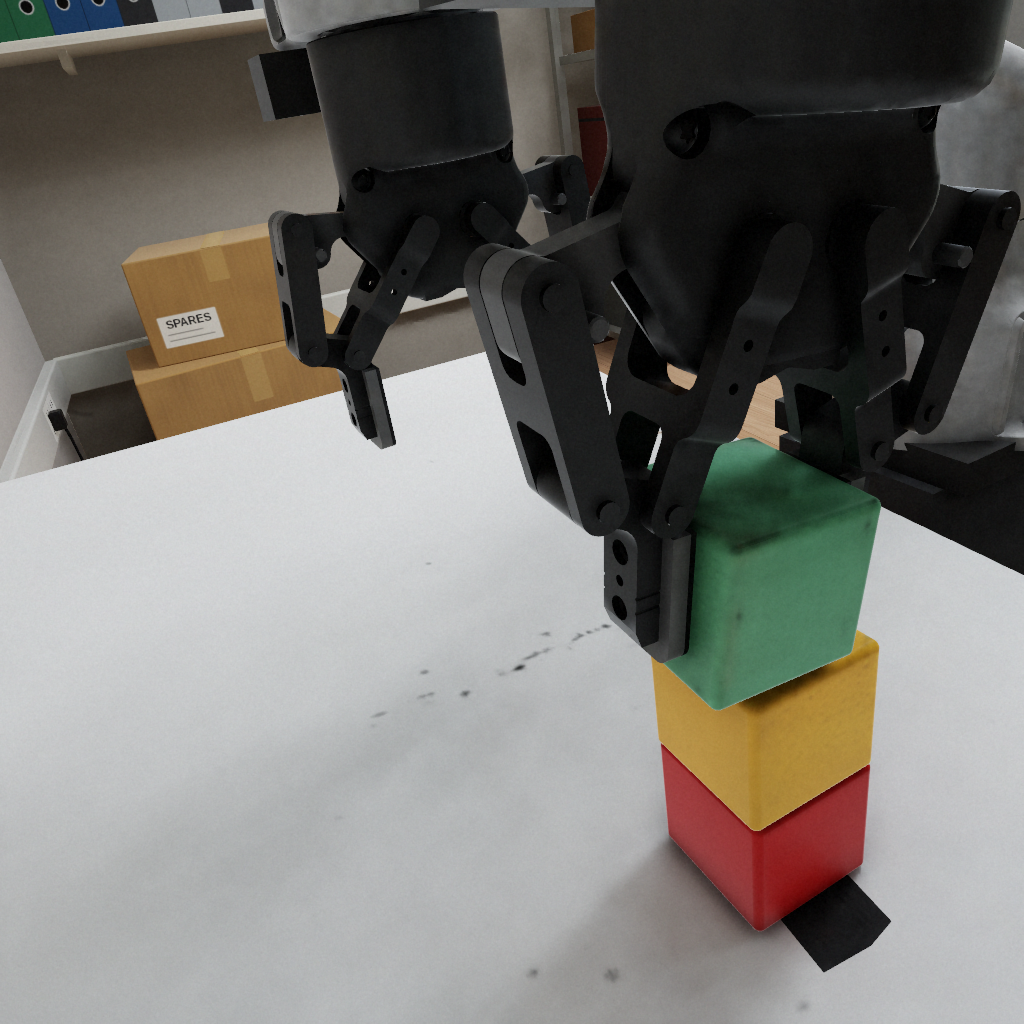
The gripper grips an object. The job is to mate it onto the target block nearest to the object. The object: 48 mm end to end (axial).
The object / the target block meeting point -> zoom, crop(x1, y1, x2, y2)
crop(430, 300, 1000, 870)
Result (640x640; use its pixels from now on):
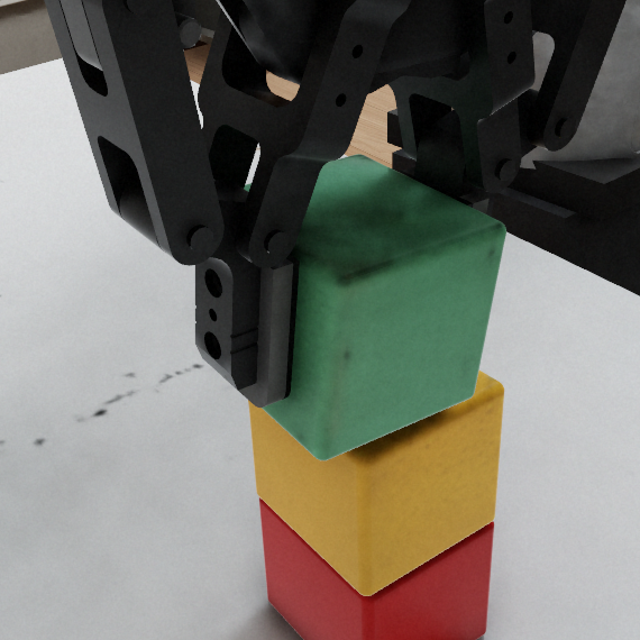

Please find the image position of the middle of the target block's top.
[369, 374]

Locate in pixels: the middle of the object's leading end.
[333, 377]

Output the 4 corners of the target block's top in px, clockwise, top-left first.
[243, 366], [374, 305], [507, 382], [363, 461]

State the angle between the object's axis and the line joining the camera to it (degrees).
54

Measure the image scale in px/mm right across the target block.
4.0

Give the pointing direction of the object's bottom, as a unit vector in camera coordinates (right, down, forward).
[0.04, 0.88, 0.48]

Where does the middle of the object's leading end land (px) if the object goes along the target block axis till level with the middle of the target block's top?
[334, 400]

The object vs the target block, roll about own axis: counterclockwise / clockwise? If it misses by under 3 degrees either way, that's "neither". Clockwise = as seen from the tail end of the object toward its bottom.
neither

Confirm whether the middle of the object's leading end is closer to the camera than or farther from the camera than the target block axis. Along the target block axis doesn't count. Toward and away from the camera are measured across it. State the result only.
Closer

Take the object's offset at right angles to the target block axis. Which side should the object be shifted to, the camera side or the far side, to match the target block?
The far side, 11.1 mm.

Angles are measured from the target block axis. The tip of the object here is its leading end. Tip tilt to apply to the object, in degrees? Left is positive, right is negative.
-6°

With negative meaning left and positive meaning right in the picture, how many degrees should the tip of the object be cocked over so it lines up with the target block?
6°

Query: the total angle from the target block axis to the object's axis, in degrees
6
